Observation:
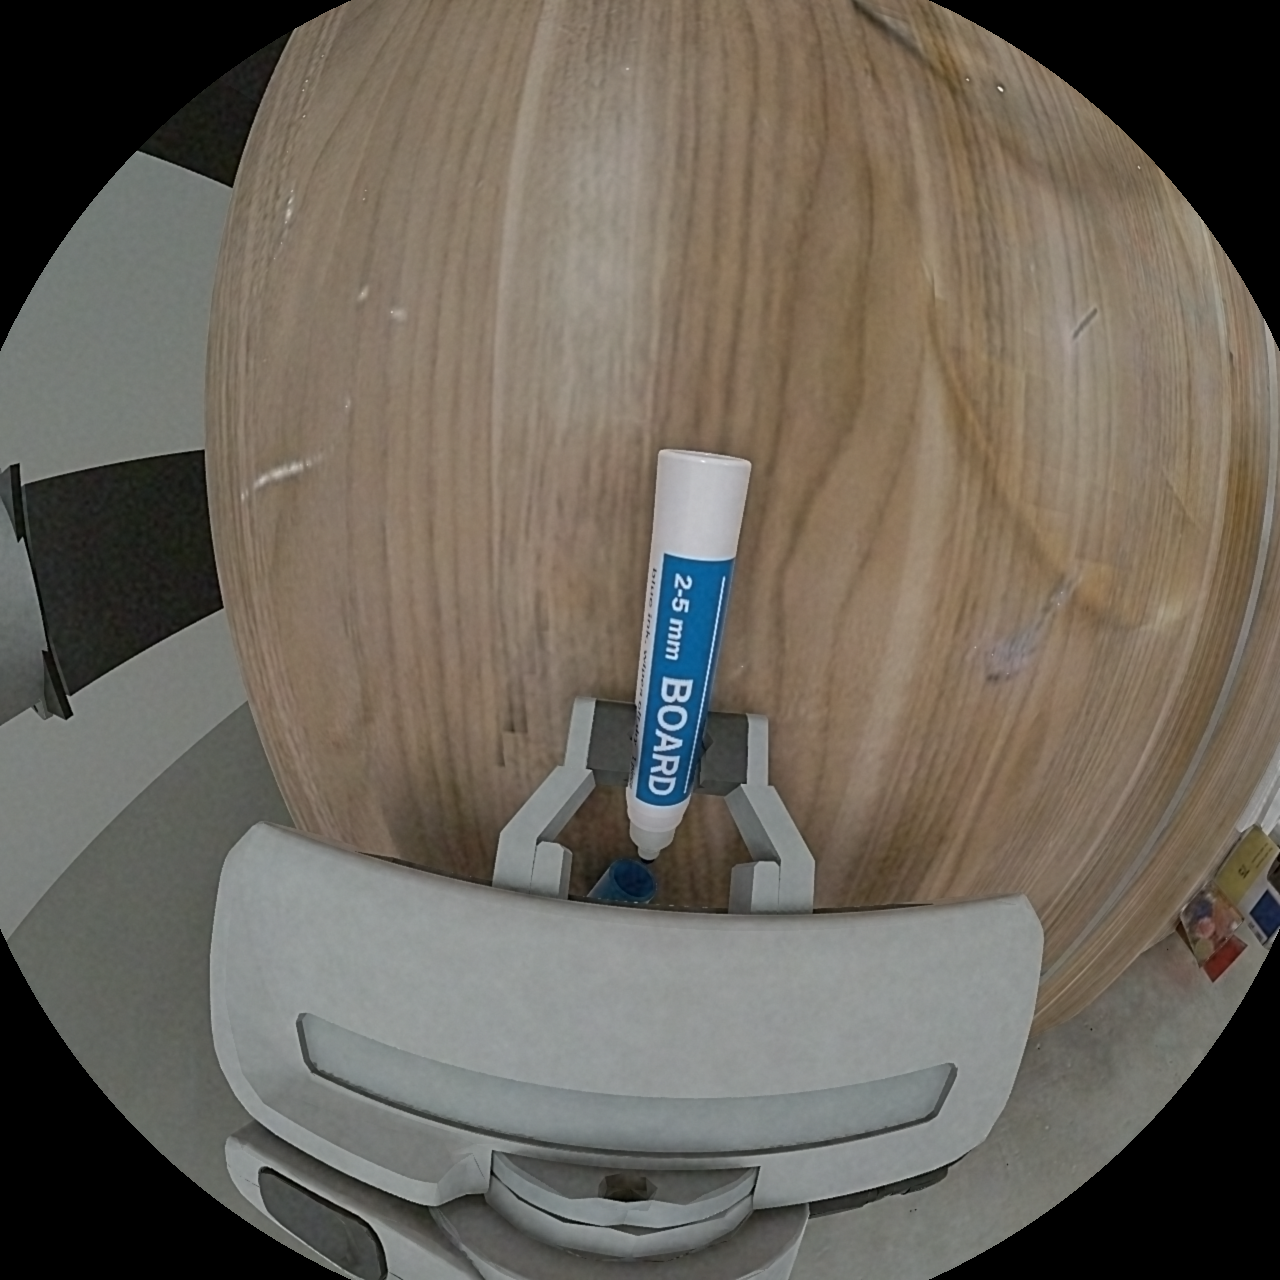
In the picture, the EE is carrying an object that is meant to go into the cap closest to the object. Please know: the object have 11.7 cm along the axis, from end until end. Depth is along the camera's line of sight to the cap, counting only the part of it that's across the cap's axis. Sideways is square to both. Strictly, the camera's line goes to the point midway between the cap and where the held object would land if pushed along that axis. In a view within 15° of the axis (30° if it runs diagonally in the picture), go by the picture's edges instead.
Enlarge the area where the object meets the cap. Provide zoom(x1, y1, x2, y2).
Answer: zoom(540, 770, 730, 960)
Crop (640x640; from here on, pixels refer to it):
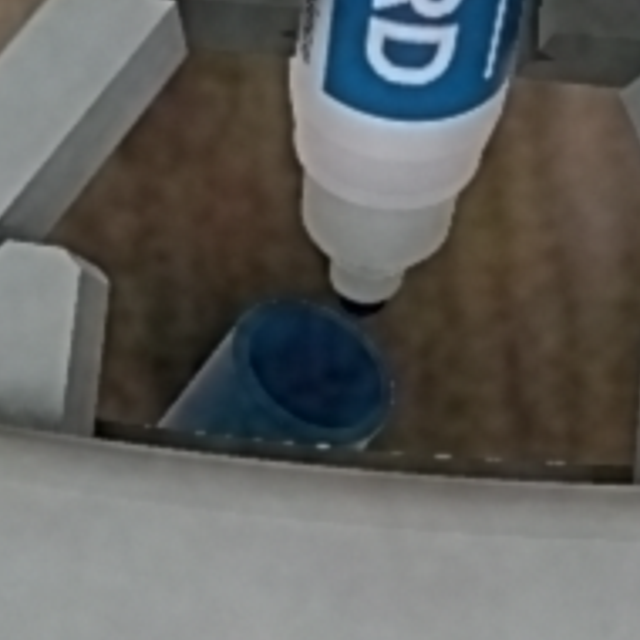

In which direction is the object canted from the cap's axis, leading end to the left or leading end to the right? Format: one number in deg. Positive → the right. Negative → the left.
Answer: 18

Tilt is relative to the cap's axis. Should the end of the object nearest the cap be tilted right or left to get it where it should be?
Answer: left

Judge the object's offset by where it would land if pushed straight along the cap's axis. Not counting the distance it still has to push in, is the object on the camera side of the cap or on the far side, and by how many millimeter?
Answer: On the camera side, 1.9 mm.

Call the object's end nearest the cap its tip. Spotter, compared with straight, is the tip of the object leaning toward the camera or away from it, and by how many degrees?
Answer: Away from the camera, 14°

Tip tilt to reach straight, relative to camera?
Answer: 14° toward the camera.

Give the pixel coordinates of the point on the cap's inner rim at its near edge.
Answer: x=281, y=407

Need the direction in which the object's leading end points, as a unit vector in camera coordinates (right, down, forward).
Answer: [-0.09, 0.90, 0.43]

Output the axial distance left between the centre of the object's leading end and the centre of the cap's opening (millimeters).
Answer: 10.6 mm

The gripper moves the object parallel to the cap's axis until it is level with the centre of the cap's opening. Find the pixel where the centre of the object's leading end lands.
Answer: x=307, y=378

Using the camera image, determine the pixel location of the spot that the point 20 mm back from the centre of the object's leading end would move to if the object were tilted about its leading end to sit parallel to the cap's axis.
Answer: x=467, y=182
